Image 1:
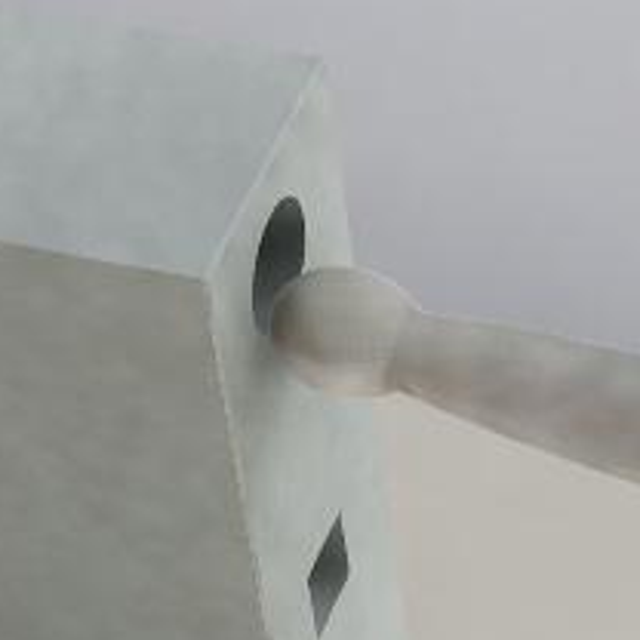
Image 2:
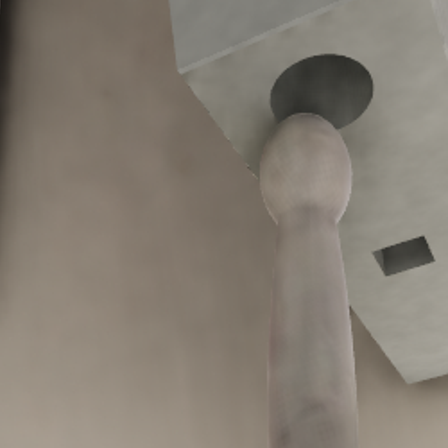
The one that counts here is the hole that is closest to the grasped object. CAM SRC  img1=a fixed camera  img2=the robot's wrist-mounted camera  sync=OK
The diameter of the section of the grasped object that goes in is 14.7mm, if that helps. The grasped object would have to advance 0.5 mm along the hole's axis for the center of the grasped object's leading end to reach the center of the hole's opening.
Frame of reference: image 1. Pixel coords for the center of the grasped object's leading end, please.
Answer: (273, 311)
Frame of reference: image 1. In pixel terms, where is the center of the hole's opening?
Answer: (279, 267)
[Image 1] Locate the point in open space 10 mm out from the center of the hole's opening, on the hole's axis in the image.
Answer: (362, 282)
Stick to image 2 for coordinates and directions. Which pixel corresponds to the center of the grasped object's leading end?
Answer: (304, 121)
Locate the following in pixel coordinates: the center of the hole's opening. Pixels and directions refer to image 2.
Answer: (321, 96)
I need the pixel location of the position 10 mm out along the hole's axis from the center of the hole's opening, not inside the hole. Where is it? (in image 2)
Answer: (330, 154)
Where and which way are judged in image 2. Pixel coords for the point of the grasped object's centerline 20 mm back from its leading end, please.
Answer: (307, 239)
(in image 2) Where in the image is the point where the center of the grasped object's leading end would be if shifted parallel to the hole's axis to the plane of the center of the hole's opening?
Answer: (304, 118)
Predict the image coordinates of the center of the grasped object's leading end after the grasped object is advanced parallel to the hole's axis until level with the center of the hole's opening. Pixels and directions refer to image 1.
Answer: (269, 310)
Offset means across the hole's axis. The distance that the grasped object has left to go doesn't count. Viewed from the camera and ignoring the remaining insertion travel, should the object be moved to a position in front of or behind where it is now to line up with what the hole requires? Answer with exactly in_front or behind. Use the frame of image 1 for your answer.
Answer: behind
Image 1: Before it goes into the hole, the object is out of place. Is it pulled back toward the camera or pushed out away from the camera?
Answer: Pulled back
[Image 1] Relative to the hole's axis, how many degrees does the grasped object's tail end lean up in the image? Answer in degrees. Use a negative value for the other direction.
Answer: -5
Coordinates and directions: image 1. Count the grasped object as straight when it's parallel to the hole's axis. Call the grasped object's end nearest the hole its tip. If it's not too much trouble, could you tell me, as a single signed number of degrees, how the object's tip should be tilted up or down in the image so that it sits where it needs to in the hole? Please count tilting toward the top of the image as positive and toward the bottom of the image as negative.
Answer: -5°
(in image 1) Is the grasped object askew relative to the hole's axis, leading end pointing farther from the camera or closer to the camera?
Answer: Farther
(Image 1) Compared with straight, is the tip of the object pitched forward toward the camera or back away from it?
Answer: The tip is pitched back away from the camera.
